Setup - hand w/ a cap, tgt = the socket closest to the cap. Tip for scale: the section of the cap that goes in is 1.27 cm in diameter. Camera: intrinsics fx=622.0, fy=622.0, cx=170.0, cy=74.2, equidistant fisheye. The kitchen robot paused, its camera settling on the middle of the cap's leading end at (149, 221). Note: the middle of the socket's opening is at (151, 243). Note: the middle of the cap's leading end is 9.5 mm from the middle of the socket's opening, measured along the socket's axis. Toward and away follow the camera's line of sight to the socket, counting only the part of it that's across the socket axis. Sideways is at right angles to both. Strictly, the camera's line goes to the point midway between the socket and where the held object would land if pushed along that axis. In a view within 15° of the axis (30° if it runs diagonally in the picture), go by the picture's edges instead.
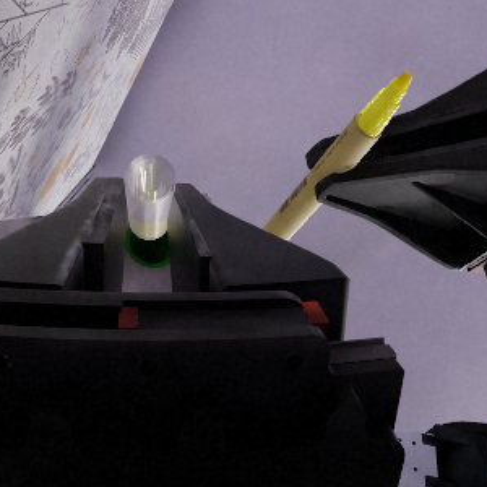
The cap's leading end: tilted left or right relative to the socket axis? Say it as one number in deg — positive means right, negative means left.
7

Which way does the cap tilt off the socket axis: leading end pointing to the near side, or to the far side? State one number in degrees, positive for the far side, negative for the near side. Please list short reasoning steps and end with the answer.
Leading end at (149, 221)
30 mm back along its center line: (149, 189)
If it were straight, that would be at (178, 171)
The difference has a component of 27.0 px to the near side
At about 3.04 px/mm, that's 27.0 / 3.04 = 8.9 mm
Its back end leans asin(8.9 / 30) = 17° that way, so its leading end points to the far side
Final answer: 17

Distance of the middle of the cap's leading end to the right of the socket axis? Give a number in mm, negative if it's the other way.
-4.2

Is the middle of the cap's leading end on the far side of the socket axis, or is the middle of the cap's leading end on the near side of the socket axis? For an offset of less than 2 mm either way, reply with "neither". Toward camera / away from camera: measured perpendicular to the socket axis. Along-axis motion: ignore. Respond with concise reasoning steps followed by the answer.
Leading end at (149, 221), socket at (151, 243)
Gap along the axis ≈ 9.5 mm
Pushed straight in, it lands at (141, 234)
Its miss has a component of 2.6 px to the far side
Scale that way ≈ 2.68 px/mm
Offset = 2.6 / 2.68 = 1.0 mm
Final answer: neither
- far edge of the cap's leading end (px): (158, 204)
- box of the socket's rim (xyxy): [129, 223, 172, 263]
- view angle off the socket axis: 30 degrees
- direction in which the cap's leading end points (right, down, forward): [-0.04, 0.49, 0.87]
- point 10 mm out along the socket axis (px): (159, 229)
